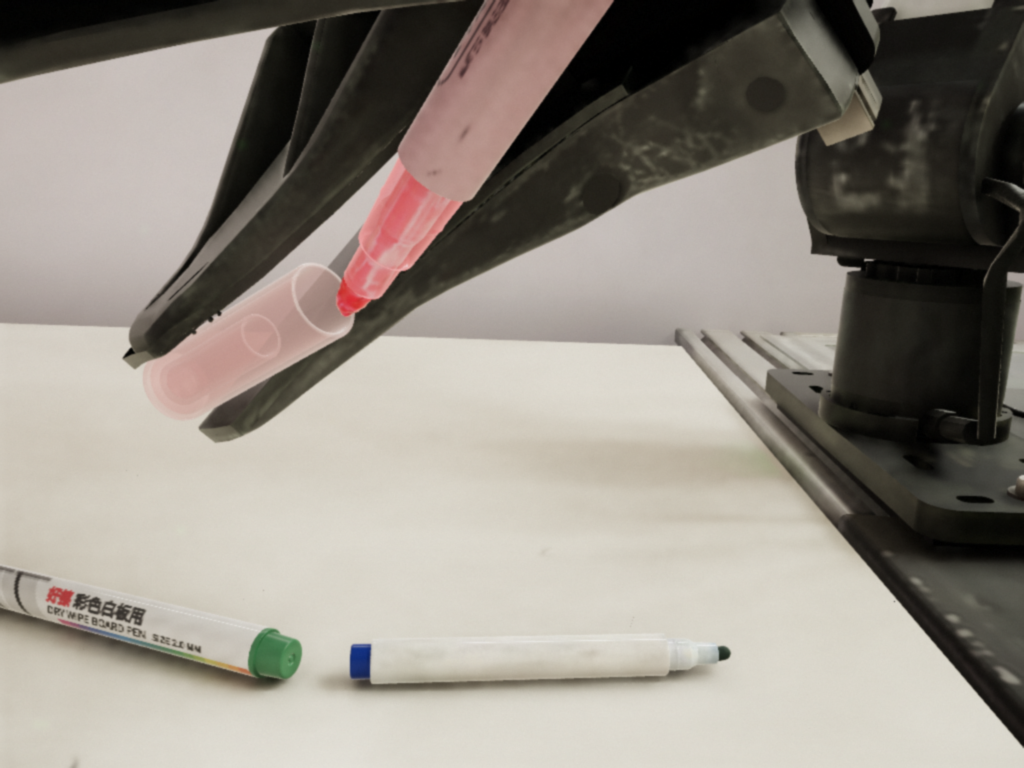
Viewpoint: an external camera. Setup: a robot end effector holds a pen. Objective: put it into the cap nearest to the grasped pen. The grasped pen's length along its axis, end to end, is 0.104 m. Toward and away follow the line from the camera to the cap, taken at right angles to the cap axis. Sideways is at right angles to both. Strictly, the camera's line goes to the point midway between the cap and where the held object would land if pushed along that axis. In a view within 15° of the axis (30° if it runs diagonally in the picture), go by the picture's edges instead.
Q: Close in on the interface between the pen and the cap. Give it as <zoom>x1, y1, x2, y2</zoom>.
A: <zoom>170, 100, 560, 490</zoom>
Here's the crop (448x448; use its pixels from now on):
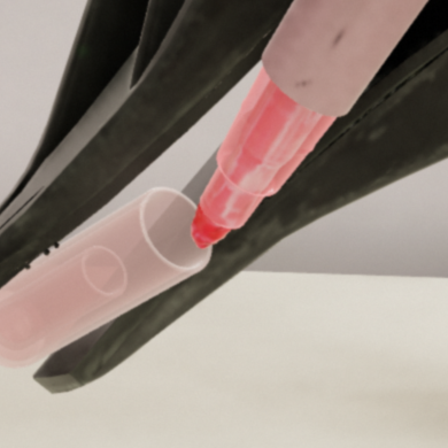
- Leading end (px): [197, 244]
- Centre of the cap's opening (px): [176, 229]
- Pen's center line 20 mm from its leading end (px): [275, 124]
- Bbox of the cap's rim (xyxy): [144, 192, 207, 267]
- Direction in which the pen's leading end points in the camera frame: [-0.55, 0.64, 0.54]
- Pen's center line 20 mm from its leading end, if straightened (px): [314, 179]
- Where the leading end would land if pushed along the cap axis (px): [153, 268]
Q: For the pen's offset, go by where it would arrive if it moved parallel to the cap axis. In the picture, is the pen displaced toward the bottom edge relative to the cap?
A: Yes
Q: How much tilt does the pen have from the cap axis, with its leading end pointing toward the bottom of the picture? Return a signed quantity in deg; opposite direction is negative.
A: 22
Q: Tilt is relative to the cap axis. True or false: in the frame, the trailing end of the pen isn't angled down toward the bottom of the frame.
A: True
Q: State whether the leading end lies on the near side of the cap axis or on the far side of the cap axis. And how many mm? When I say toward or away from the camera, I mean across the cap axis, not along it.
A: 7.7 mm to the near side
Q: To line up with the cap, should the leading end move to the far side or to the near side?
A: Far side
